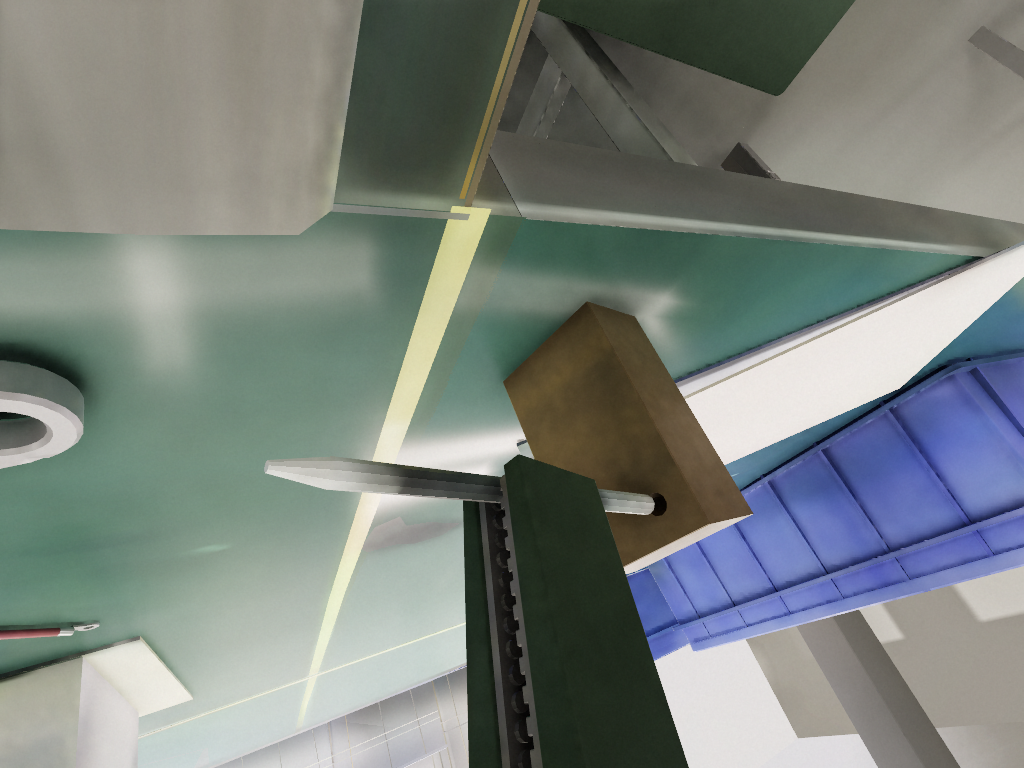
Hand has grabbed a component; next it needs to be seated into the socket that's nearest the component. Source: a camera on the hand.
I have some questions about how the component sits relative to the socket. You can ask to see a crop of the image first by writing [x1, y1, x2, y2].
[590, 460, 690, 560]
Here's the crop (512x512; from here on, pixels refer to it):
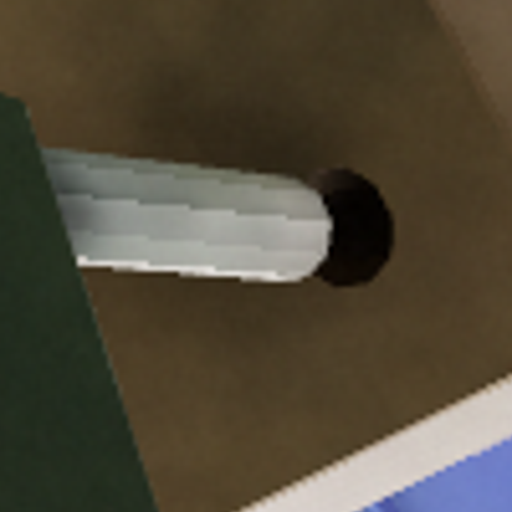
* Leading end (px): (298, 230)
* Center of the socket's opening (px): (339, 227)
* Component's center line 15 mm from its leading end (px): (130, 213)
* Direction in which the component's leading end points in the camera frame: [0.74, 0.21, 0.64]

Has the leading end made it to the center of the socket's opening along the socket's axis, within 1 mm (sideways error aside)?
Yes
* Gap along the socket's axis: 0.7 mm
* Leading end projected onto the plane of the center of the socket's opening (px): (305, 229)
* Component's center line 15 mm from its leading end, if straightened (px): (140, 253)

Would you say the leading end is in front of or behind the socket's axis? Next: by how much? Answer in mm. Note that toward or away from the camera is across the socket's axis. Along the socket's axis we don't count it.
Behind, 2.2 mm

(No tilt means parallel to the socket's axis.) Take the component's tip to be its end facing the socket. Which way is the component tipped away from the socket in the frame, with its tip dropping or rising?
dropping

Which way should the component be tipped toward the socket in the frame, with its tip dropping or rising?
rising

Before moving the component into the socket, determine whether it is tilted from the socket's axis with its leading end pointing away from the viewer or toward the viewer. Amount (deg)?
Toward, 1 deg
